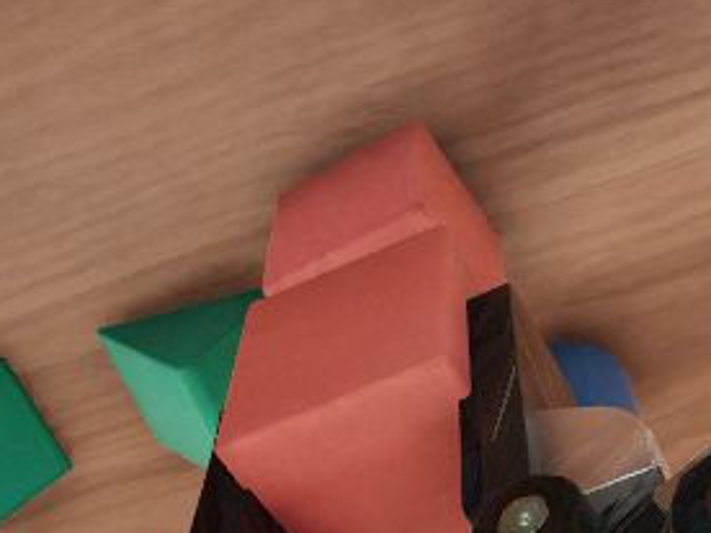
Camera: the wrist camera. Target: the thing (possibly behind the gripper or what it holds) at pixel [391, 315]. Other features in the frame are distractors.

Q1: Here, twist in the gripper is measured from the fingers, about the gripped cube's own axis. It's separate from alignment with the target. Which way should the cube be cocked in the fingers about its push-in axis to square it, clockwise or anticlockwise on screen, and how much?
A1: anticlockwise, 2°
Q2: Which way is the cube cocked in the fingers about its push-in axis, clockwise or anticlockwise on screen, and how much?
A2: clockwise, 2°
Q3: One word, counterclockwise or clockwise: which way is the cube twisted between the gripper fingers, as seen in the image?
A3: clockwise
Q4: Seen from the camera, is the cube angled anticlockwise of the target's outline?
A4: No
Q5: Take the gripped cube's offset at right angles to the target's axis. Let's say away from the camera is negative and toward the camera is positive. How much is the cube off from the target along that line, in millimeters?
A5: +12 mm
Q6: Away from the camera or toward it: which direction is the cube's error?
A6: Toward the camera.
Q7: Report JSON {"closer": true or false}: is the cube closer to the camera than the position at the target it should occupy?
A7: {"closer": true}
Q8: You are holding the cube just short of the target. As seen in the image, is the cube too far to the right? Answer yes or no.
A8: Yes
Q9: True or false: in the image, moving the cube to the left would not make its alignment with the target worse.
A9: True
